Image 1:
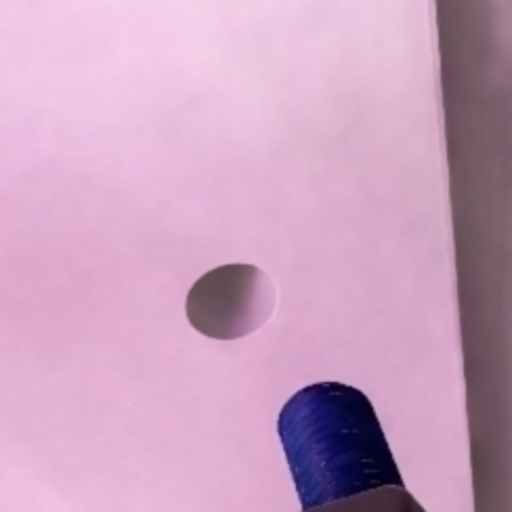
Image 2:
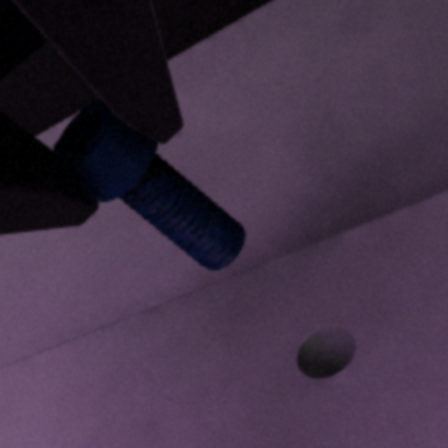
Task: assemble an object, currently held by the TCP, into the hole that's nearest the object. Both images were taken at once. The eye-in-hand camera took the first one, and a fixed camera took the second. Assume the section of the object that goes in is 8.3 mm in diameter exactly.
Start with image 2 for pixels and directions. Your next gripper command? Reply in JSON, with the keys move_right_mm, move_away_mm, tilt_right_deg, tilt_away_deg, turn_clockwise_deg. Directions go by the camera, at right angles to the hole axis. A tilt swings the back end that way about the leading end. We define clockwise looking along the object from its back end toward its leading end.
{"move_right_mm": 0.7, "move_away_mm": -4.9, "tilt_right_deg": 7, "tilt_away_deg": -2, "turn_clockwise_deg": 0}
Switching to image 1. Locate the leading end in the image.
(325, 418)
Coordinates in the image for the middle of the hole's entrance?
(232, 303)
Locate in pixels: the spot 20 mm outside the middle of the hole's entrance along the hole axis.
(279, 440)
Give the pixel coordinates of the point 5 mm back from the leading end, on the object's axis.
(337, 453)
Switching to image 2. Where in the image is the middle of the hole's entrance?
(325, 350)
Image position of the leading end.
(223, 246)
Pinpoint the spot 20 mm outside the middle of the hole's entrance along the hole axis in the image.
(248, 267)
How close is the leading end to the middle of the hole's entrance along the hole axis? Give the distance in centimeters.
2.18 cm
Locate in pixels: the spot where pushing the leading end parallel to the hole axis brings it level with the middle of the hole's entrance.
(305, 335)
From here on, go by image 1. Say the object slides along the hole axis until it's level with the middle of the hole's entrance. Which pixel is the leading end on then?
(267, 269)
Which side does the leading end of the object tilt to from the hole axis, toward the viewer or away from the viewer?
away
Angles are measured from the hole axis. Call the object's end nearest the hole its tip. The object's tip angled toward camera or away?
away
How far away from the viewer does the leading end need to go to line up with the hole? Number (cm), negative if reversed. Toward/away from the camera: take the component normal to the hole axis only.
0.24
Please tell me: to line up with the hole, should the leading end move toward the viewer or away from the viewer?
away
